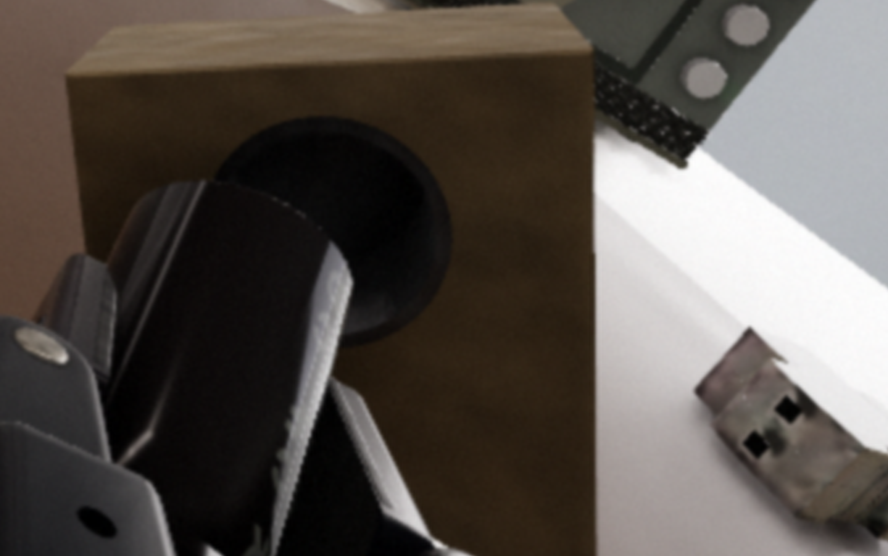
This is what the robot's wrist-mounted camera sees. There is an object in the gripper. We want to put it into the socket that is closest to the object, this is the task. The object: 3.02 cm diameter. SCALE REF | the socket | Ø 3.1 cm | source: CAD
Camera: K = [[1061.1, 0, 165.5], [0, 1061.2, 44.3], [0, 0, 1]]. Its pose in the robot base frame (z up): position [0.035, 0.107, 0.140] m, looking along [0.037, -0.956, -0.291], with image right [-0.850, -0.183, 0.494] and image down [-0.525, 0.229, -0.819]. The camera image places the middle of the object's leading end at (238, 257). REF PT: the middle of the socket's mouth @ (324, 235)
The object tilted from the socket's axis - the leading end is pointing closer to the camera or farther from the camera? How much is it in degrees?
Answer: closer, 28 deg

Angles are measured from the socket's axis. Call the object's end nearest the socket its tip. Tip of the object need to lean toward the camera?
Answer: No

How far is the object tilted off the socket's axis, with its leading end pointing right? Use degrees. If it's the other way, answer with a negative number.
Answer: 7

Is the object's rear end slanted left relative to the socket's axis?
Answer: yes

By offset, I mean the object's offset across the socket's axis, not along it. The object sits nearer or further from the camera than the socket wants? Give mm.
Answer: Nearer, 1.1 mm.

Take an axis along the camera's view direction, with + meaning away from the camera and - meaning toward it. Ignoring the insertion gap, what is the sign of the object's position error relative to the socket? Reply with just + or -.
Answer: -

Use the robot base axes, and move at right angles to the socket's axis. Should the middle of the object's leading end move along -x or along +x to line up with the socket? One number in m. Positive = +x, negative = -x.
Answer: -0.0104

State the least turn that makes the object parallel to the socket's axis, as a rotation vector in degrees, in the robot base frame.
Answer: [29, 0, -4]

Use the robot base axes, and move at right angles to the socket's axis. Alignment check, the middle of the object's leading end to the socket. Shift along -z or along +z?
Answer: +z

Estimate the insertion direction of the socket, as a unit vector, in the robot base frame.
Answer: [0.00, -1.00, 0.00]

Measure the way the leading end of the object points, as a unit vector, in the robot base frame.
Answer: [0.07, -0.87, 0.48]
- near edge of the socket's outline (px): (344, 133)
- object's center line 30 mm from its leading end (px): (158, 467)
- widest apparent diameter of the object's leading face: 235 px
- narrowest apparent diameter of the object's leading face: 137 px
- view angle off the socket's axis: 23 deg
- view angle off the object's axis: 54 deg
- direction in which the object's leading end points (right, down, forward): [0.34, -0.63, 0.70]
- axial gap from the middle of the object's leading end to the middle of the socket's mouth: 0.0150 m
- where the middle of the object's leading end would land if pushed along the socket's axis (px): (250, 213)
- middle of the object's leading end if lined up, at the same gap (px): (319, 282)
